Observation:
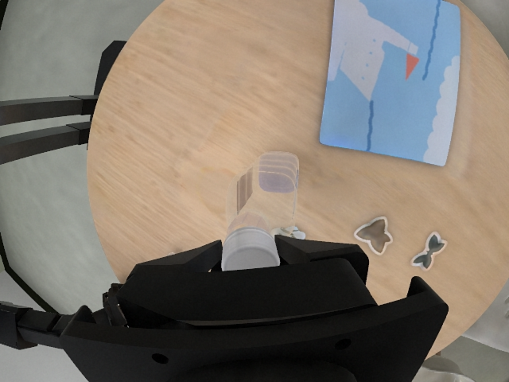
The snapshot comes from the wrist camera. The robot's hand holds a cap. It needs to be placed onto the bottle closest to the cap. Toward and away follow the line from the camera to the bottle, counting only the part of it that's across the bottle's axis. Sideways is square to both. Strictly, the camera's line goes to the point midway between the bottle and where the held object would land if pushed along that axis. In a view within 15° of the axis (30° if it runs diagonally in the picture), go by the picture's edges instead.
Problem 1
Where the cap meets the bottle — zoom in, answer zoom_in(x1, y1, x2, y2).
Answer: zoom_in(210, 200, 310, 300)
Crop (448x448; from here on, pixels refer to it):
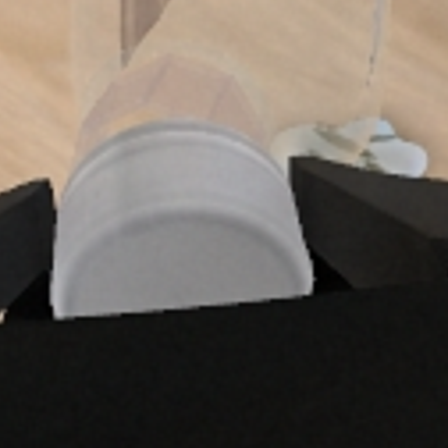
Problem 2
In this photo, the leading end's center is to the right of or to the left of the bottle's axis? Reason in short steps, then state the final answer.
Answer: Leading end at [175, 209], bottle at [155, 185]
Gap along the axis ≈ 6.0 mm
Pushed straight on, it lands at [185, 189]
Its miss has a component of 28.7 px right
Scale that way ≈ 6.99 px/mm
Offset = 28.7 / 6.99 = 4.1 mm
Answer: Right
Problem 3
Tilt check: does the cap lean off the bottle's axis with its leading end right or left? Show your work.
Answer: Leading end at [175, 209]
20 mm back along its center line: [183, 302]
If it were straight, that would be at [140, 288]
The difference has a component of 45.8 px right
At about 8.12 px/mm, that's 45.8 / 8.12 = 5.6 mm
Its rear end leans asin(5.6 / 20) = 16° that way, so its leading end points left
Answer: Left
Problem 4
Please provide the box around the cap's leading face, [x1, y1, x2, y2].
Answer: [62, 113, 288, 296]
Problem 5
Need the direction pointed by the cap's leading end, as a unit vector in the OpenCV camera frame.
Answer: [-0.07, -0.39, 0.92]
